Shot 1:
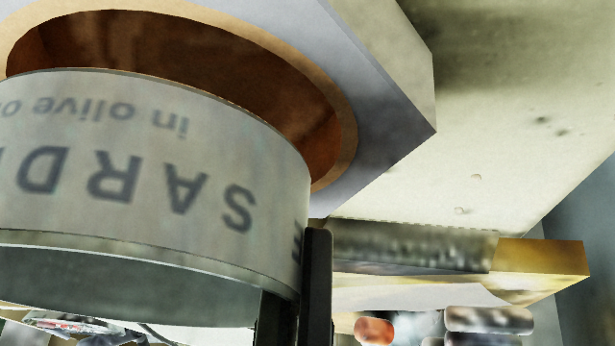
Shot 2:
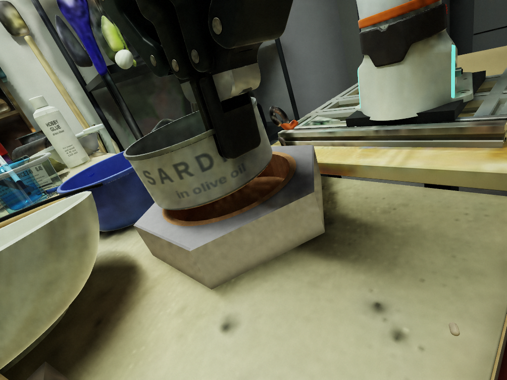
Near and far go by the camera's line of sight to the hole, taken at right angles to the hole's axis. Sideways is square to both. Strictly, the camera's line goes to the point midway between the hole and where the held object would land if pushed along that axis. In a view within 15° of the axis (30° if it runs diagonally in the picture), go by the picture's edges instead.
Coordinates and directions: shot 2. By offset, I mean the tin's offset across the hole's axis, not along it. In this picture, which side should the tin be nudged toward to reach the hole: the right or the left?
It should be nudged toward the right.
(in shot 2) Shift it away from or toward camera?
Toward
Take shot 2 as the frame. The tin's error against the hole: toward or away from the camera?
Away
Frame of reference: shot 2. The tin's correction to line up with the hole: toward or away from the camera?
Toward
